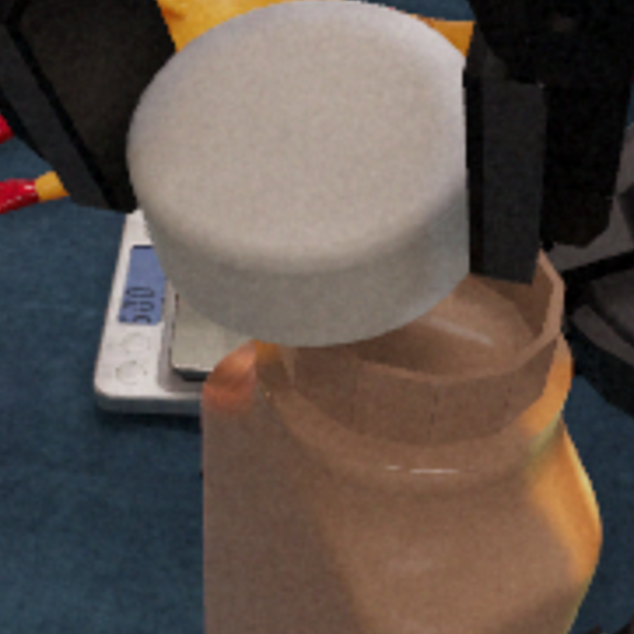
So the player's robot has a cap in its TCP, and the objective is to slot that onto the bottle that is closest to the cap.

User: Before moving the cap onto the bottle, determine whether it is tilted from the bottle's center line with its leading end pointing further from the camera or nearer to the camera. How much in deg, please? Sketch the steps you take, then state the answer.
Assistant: Leading end at (318, 203)
10 mm back along its center line: (310, 146)
If it were straight, that would be at (322, 132)
The difference has a component of 11.9 px nearer to the camera
At about 4.82 px/mm, that's 11.9 / 4.82 = 2.5 mm
Its back end leans asin(2.5 / 10) = 14° that way, so its leading end points further from the camera
So: 14 degrees further
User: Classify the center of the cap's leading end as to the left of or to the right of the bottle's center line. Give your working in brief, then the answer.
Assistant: Leading end at (318, 203), bottle at (423, 279)
Gap along the axis ≈ 8.2 mm
Pushed straight on, it lands at (316, 257)
Its miss has a component of 109.3 px to the left
Scale that way ≈ 8.15 px/mm
Offset = 109.3 / 8.15 = 13.4 mm
So: left
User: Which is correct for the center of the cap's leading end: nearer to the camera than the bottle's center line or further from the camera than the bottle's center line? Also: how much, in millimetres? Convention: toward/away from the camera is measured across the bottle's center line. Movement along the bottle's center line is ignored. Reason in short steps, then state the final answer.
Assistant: Leading end at (318, 203), bottle at (423, 279)
Gap along the axis ≈ 8.2 mm
Pushed straight on, it lands at (316, 257)
Its miss has a component of 11.7 px further from the camera
Scale that way ≈ 5.18 px/mm
Offset = 11.7 / 5.18 = 2.3 mm
So: 2.3 mm further
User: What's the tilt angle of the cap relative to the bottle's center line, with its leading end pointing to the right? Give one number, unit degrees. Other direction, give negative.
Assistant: 6
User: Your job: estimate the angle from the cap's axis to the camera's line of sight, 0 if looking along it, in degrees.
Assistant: 41
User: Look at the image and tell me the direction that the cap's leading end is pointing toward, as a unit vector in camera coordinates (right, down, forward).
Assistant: [0.22, 0.59, 0.78]
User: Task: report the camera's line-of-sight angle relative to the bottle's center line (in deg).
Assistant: 51
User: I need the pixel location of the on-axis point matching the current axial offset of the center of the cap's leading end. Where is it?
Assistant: (430, 225)
